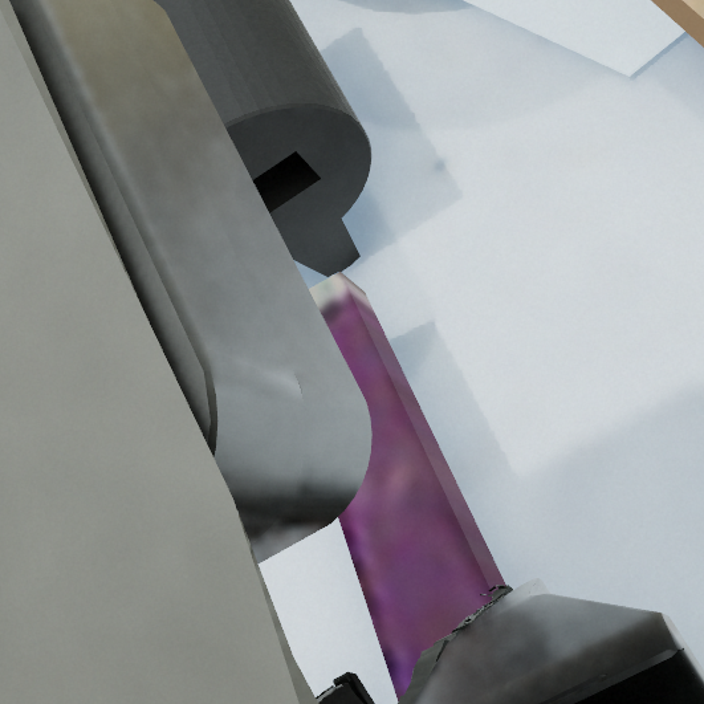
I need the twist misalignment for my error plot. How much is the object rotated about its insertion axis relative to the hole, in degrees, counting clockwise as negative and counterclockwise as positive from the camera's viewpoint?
3°

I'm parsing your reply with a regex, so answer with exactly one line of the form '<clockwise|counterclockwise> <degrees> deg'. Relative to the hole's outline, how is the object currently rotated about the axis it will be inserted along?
counterclockwise 3 deg

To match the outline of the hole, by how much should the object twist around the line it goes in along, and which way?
Clockwise, 3°.

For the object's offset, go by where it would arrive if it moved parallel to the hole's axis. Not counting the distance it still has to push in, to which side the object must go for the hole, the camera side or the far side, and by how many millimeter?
To the camera side, 9.3 mm.

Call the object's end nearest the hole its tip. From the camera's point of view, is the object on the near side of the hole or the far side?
The far side.

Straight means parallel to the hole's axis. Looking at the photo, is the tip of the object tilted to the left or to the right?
To the right.

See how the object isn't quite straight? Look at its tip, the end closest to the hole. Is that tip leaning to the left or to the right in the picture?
Right
